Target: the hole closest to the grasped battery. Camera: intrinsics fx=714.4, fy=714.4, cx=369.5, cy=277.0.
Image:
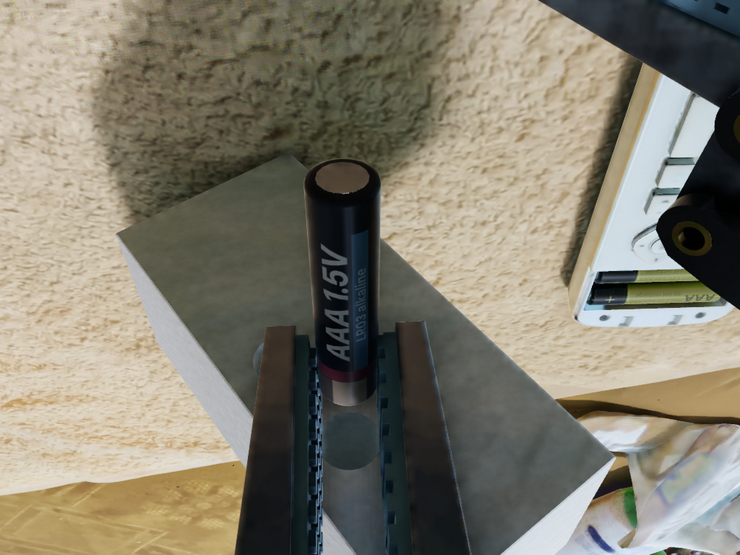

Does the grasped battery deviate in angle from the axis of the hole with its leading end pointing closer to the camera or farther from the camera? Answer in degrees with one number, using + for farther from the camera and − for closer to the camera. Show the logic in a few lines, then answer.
If it were straight, the grasped battery would be seen about 32° from end-on
It's seen about 38° from end-on
Its back end leans 38 - 32 = 6° farther from the camera, so its leading end points closer to the camera
So: -6

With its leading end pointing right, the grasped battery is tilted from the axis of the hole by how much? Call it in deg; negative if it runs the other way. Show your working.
Leading end at (348, 387)
30 mm back along its center line: (344, 259)
If it were straight, that would be at (344, 275)
The difference has a component of 1.3 px right
At about 6.94 px/mm, that's 1.3 / 6.94 = 0.2 mm
Its back end leans asin(0.2 / 30) = 0° that way
So: 0

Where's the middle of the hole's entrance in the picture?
(349, 440)

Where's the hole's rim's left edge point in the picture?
(317, 441)

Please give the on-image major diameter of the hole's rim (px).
63

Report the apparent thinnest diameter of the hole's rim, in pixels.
57

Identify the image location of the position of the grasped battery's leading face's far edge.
(347, 365)

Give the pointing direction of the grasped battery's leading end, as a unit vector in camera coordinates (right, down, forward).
[0.00, 0.73, 0.68]

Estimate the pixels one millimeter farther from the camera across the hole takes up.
4.7

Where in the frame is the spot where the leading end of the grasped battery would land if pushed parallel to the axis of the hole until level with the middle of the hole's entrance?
(350, 440)

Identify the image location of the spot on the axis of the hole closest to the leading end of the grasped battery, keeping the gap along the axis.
(347, 387)
